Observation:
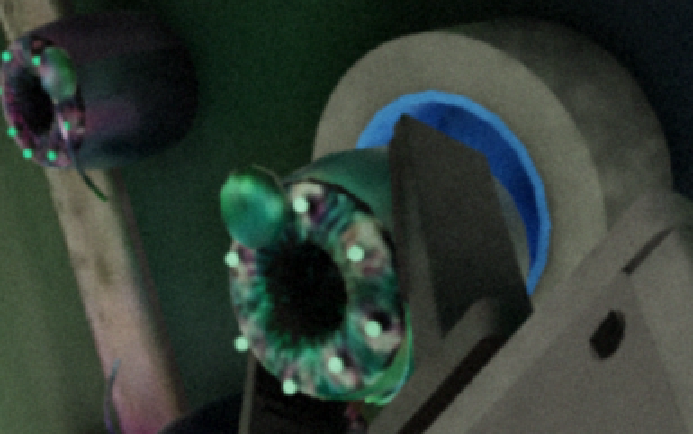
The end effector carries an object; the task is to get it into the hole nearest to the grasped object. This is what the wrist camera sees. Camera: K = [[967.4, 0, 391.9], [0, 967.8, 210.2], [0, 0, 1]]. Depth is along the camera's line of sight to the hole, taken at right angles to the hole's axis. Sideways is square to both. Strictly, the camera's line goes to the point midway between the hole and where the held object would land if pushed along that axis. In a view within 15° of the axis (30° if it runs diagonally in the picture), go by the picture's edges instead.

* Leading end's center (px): [437, 251]
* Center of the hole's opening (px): [442, 211]
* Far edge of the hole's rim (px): [368, 247]
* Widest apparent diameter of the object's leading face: 210 px
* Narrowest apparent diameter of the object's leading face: 174 px
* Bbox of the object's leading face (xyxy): [352, 145, 532, 353]
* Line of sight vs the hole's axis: 39°
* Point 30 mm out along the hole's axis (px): [362, 246]
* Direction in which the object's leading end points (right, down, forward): [0.57, -0.13, 0.81]
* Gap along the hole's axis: 9.6 mm
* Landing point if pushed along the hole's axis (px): [460, 239]
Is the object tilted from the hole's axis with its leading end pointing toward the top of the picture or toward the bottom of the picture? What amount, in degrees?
Down, 5°
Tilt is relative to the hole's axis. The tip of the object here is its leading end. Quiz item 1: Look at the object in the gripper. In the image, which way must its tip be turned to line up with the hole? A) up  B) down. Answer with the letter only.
A
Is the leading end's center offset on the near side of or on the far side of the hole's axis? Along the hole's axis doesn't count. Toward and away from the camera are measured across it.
Near side
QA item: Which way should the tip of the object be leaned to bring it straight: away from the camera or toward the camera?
The tip should be leaned 6° toward the camera.
